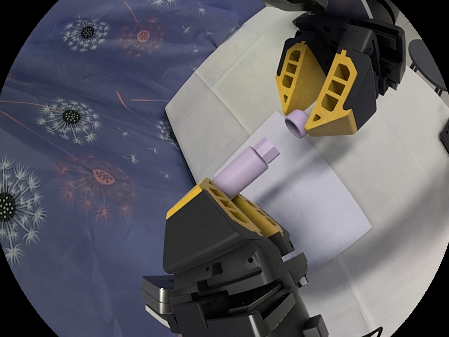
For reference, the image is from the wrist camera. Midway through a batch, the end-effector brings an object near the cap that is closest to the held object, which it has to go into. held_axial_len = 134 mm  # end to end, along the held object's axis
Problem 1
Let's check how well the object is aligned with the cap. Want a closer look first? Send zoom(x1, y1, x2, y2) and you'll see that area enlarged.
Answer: zoom(210, 50, 370, 210)
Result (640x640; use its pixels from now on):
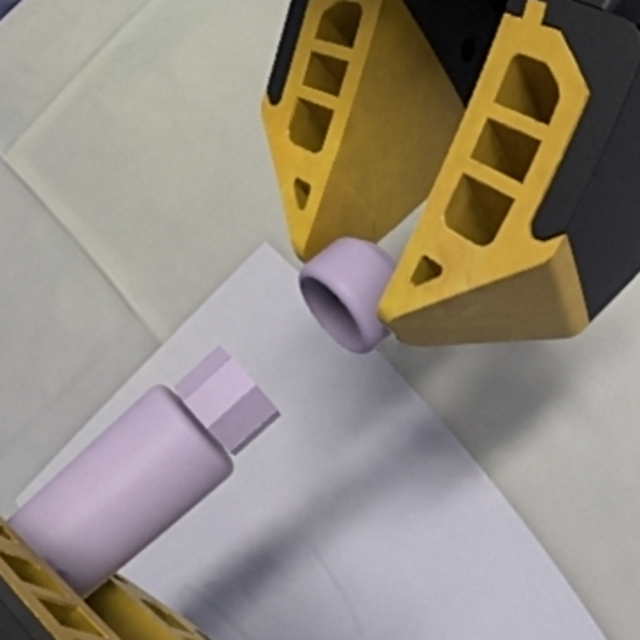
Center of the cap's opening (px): (331,314)
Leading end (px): (250,379)
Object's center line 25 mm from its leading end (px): (149,470)
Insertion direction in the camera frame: [0.78, -0.62, -0.13]
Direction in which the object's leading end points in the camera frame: [0.70, -0.65, -0.29]
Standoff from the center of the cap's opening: 23 mm
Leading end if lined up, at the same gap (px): (243,384)
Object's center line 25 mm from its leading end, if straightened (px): (142,466)
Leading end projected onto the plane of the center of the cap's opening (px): (344,304)
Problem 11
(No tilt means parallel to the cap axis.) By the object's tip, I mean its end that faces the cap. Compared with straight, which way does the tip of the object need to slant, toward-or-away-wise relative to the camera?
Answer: Away from the camera
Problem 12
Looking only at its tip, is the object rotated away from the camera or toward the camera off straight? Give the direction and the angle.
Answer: Toward the camera, 9.8°
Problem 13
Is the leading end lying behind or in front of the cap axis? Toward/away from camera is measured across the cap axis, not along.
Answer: In front
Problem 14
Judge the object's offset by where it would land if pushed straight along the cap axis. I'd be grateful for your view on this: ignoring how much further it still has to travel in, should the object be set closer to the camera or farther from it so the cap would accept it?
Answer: farther
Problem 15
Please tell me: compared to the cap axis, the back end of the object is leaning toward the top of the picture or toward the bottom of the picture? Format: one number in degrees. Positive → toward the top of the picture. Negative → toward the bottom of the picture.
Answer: -3.5
